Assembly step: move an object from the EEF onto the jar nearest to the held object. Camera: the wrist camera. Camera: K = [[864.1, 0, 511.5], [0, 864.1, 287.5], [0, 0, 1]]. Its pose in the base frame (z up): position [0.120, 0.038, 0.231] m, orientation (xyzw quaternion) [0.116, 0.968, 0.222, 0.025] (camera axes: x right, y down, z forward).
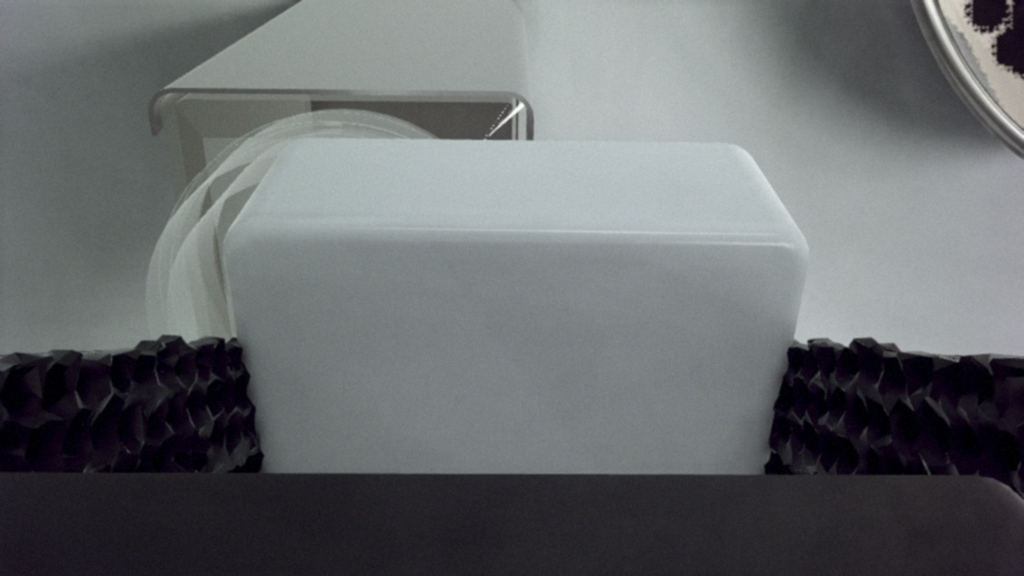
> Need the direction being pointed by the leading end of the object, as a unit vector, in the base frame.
[-0.02, -0.06, -1.00]
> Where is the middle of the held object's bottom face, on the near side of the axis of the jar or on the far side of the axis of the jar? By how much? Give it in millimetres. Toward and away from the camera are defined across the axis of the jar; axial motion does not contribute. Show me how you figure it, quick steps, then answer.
Leading end at (514, 344), jar at (329, 327)
Gap along the axis ≈ 5.0 mm
Pushed straight on, it lands at (513, 327)
Its miss has a component of 34.0 px to the near side
Scale that way ≈ 6.1 px/mm
Offset = 34.0 / 6.1 = 5.6 mm
=> Near side, 5.6 mm
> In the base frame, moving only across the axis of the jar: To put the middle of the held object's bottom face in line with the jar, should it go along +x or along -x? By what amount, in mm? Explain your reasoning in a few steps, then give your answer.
Move right ≈ -25.9 mm, along [-0.90, 0.43, 0.00]
Move to the far side ≈ 5.6 mm, along [0.43, 0.90, 0.00]
x: -25.9 × -0.9 + 5.6 × 0.43 = 25.7 mm
=> +x, 25.7 mm
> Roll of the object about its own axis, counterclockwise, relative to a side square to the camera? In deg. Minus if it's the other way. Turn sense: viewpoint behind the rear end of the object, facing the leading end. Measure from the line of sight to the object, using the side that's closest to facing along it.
0
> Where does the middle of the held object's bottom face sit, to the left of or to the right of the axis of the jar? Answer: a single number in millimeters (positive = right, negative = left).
25.9
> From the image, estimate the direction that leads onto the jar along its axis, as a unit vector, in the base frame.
[0.00, 0.00, -1.00]
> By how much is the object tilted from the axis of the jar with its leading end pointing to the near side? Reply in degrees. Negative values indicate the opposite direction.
4
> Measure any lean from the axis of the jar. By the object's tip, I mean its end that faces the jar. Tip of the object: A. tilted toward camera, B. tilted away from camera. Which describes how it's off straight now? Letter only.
A
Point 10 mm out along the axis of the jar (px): (315, 363)
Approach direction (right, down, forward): [0.00, -0.44, 0.90]
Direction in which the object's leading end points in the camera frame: [0.01, -0.49, 0.87]
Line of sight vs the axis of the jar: 31 deg
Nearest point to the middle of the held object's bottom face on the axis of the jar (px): (322, 344)
